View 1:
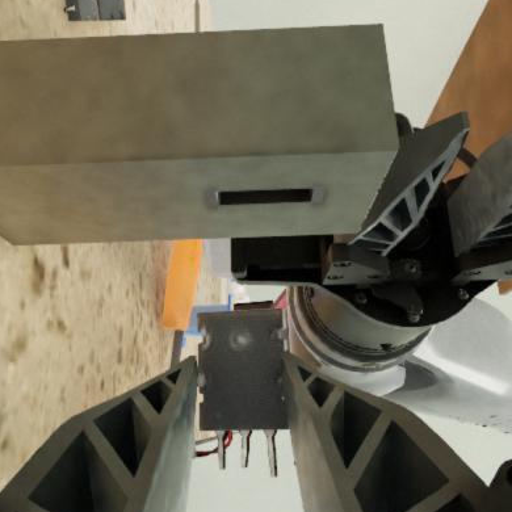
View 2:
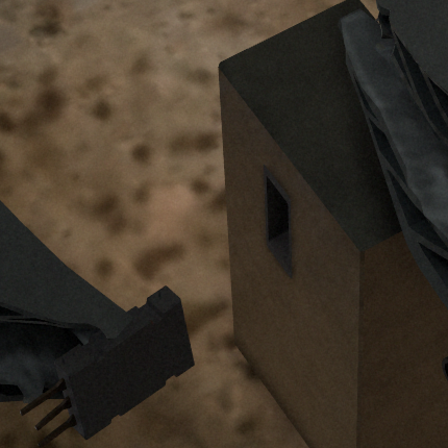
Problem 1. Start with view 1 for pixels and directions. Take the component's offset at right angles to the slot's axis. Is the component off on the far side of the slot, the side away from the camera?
Yes
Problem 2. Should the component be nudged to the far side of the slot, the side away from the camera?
No
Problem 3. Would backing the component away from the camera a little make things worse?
Yes
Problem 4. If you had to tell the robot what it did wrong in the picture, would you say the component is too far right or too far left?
I'd say it's too far left.
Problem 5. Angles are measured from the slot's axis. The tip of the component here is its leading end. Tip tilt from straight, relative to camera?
7.6° toward the camera.
